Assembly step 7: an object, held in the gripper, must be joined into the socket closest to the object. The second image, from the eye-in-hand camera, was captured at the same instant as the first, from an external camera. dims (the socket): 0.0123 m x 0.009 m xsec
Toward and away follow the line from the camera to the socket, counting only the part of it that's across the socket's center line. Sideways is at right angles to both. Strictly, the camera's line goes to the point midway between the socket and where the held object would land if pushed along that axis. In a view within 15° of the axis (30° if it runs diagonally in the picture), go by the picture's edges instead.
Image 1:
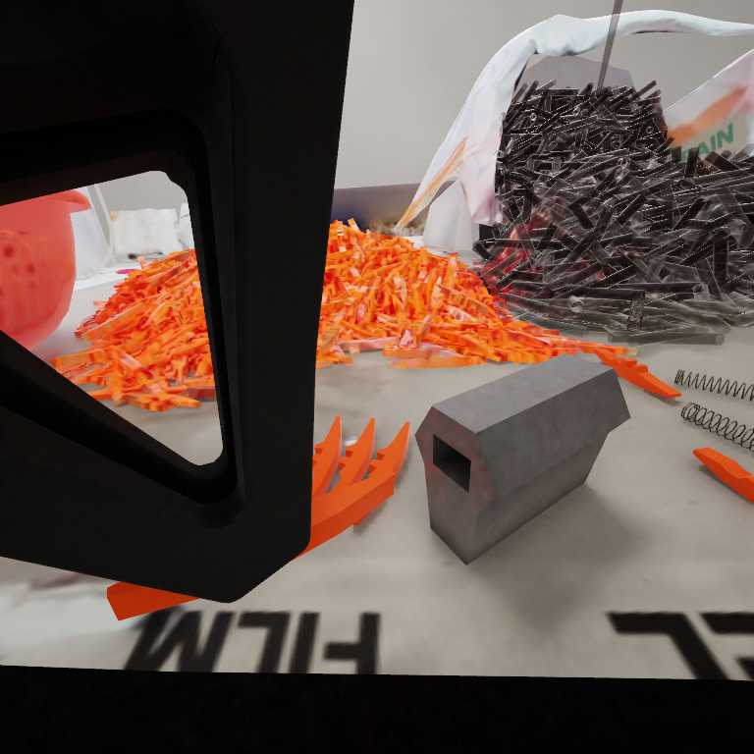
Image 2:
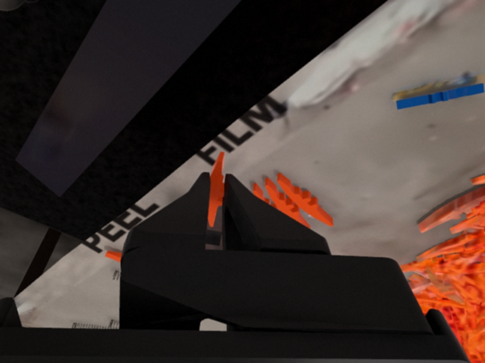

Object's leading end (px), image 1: (392, 482)
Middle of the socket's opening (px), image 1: (450, 462)
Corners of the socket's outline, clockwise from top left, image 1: (433, 433), (471, 460), (468, 493), (432, 463)
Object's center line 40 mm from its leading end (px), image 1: (176, 573)
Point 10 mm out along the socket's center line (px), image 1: (415, 479)
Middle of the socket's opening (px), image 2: (209, 236)
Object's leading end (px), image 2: (212, 222)
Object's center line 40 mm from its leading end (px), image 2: (220, 169)
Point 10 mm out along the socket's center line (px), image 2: (210, 225)
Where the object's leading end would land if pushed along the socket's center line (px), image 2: (209, 240)
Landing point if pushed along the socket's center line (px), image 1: (449, 454)

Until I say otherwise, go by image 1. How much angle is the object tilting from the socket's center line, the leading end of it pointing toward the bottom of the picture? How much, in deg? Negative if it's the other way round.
2.6

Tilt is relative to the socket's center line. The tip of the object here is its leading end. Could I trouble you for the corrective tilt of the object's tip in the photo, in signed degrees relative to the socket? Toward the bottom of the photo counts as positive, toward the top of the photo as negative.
-2.6°

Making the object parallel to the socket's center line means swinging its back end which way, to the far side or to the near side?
Far side

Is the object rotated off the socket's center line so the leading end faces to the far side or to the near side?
Far side

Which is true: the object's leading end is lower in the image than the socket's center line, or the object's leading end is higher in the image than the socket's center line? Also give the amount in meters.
Higher, 0.0016 m

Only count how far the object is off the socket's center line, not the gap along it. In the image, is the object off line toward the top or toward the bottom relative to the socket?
Toward the top

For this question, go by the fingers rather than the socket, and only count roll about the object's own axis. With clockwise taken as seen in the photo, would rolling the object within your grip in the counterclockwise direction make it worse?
No

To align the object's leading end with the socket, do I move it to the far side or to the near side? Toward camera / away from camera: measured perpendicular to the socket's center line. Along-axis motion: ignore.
Far side

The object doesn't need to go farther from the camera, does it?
Yes, it does.

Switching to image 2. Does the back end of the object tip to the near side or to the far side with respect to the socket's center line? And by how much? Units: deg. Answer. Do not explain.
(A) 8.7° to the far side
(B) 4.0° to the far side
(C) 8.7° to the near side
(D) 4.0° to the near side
D

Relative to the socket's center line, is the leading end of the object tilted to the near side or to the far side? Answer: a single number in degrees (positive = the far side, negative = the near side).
4.0
